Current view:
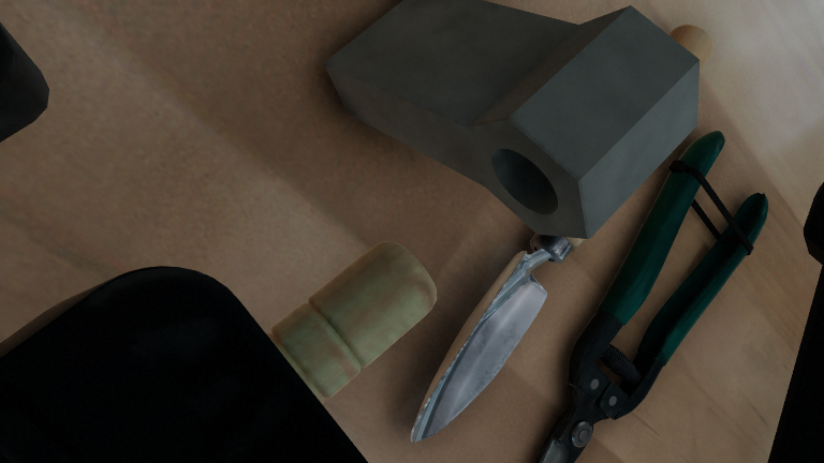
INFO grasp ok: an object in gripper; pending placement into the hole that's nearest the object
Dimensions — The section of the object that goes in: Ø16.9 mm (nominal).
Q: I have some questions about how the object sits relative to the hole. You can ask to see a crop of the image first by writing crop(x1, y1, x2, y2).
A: crop(310, 60, 670, 420)
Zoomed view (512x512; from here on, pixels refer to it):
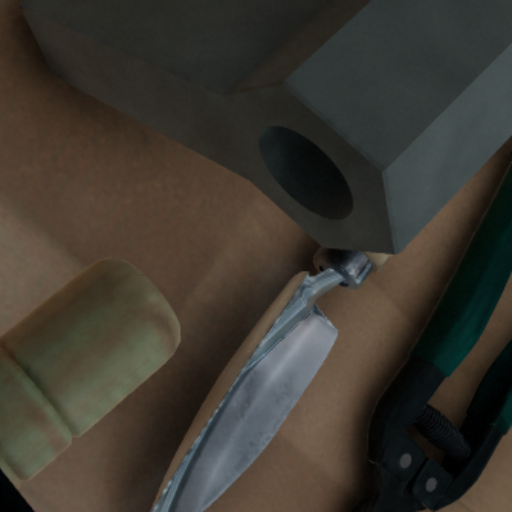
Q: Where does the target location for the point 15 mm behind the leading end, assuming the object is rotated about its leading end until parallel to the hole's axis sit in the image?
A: (73, 368)
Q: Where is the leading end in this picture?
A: (151, 293)
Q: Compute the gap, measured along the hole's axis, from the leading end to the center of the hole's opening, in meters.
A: 0.0310
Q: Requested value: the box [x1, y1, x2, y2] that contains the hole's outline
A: [258, 125, 352, 219]
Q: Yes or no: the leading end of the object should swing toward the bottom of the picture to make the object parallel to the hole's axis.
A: no
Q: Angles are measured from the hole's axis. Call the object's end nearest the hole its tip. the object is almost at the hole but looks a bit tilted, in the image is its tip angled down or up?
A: its tip is angled down.
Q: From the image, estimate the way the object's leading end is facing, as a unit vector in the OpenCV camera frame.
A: [0.75, -0.61, 0.27]
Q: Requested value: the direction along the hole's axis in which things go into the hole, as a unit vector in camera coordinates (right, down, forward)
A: [0.70, -0.66, 0.28]
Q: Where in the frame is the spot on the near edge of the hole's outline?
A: (325, 154)
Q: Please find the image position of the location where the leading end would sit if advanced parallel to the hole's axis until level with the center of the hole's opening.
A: (298, 153)
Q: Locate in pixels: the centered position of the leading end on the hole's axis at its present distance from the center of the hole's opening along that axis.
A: (161, 312)
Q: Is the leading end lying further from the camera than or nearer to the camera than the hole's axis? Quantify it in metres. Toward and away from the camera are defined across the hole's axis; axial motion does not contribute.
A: 0.0033 m nearer
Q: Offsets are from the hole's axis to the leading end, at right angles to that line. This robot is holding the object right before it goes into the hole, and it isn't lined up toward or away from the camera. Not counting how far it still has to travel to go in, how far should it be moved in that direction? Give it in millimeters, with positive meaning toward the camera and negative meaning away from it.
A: -3.3 mm
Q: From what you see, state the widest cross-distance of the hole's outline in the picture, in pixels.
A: 121
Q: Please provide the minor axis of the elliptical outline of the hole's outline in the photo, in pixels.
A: 55
